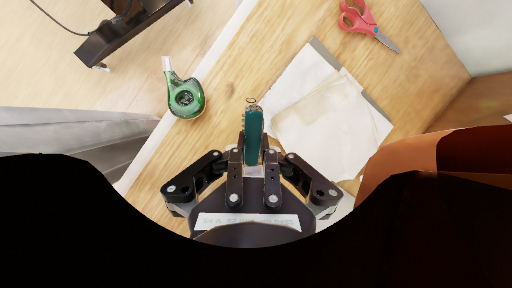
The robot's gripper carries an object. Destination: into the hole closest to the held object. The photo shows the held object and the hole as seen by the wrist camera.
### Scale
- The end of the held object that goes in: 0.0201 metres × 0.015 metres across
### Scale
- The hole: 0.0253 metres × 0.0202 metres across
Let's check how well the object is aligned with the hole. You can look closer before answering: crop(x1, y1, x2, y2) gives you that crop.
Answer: crop(190, 110, 290, 210)
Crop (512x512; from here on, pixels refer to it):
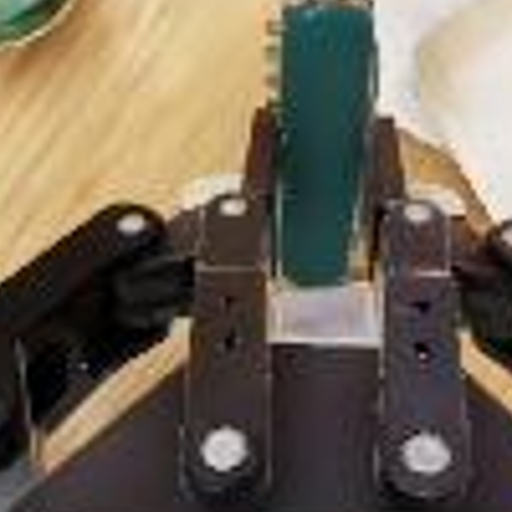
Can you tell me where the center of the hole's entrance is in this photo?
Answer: (327, 320)
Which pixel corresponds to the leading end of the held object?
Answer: (313, 271)
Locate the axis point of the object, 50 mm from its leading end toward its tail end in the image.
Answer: (319, 138)
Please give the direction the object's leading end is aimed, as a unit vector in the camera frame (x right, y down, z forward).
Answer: [-0.05, 0.72, 0.70]
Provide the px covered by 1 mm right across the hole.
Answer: 3.6
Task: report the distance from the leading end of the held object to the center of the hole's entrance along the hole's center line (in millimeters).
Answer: 6.1 mm
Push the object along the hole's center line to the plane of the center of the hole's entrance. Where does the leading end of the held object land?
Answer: (313, 285)
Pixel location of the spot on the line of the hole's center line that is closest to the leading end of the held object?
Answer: (327, 307)
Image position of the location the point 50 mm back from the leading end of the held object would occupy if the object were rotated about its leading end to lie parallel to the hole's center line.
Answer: (313, 138)
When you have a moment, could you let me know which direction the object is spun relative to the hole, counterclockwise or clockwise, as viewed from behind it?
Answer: Clockwise
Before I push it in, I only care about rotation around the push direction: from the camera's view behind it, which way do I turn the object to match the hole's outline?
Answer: Counterclockwise
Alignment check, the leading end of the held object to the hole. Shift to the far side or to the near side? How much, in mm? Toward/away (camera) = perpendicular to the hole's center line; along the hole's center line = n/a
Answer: near side, 12.1 mm
